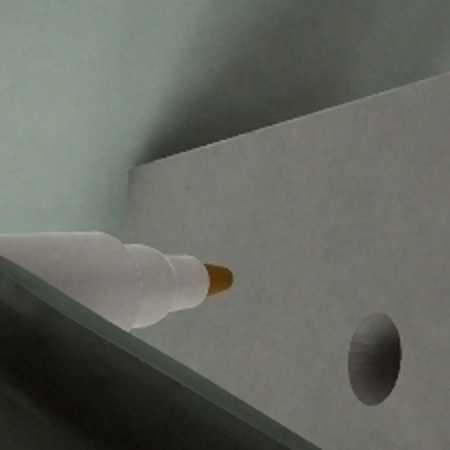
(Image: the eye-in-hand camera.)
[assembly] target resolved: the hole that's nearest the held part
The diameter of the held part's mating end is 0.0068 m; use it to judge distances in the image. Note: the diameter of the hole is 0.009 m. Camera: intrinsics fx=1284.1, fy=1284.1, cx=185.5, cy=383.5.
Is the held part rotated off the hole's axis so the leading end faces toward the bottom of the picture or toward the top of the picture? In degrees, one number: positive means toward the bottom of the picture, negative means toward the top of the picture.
-7

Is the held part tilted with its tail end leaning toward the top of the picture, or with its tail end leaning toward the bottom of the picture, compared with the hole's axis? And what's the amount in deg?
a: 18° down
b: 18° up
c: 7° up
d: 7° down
d

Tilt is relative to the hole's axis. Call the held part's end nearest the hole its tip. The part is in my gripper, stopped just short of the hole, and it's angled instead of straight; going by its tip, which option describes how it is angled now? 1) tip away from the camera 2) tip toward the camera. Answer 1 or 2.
1

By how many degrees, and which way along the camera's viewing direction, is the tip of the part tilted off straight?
28° away from the camera
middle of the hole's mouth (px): [373, 359]
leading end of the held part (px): [225, 278]
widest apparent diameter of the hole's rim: 94 px
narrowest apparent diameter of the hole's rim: 53 px
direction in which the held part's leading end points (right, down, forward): [0.60, -0.11, 0.79]
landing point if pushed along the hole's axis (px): [382, 296]
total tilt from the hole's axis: 29°
